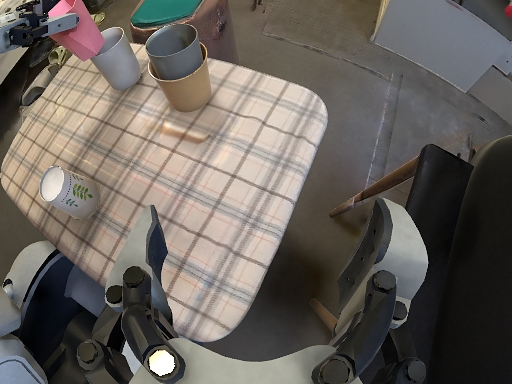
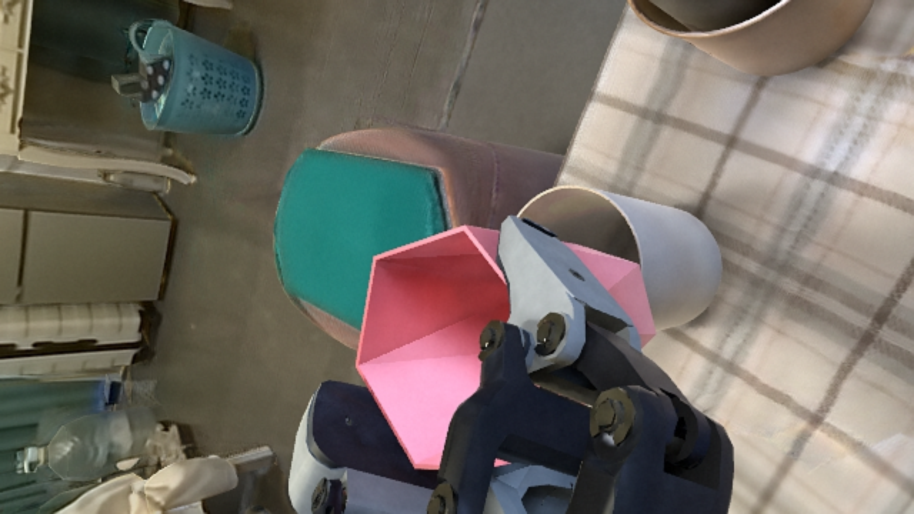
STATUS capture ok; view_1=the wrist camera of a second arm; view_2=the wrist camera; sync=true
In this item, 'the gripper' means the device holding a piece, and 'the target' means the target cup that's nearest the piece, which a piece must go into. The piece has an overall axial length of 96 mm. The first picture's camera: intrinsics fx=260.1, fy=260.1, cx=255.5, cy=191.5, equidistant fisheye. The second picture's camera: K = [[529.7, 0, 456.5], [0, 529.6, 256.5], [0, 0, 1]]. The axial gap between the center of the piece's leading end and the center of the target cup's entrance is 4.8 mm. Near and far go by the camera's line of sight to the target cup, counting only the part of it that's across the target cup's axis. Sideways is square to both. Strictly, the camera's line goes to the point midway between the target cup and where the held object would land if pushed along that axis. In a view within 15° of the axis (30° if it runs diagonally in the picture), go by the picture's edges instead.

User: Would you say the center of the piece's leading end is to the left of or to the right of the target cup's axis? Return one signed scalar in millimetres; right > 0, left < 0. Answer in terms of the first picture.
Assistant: -23.4
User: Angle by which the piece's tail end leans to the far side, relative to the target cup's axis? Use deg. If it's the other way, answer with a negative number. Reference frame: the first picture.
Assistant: -2
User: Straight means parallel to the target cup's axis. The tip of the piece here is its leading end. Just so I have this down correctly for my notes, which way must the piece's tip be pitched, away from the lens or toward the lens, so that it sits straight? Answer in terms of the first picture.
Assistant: Toward
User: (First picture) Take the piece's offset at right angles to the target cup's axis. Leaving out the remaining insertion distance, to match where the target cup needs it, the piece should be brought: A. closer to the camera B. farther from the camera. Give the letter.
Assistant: B
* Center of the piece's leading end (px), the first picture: (91, 48)
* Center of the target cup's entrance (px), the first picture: (104, 41)
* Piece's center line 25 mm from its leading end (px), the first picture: (83, 39)
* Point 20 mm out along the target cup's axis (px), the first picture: (99, 33)
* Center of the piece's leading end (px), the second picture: (591, 308)
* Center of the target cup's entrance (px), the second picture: (564, 267)
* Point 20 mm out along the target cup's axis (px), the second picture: (538, 267)
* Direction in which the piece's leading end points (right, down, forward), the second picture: [0.63, -0.05, 0.77]
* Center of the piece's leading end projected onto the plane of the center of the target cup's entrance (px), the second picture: (597, 308)
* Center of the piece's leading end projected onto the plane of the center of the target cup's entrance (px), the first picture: (93, 50)
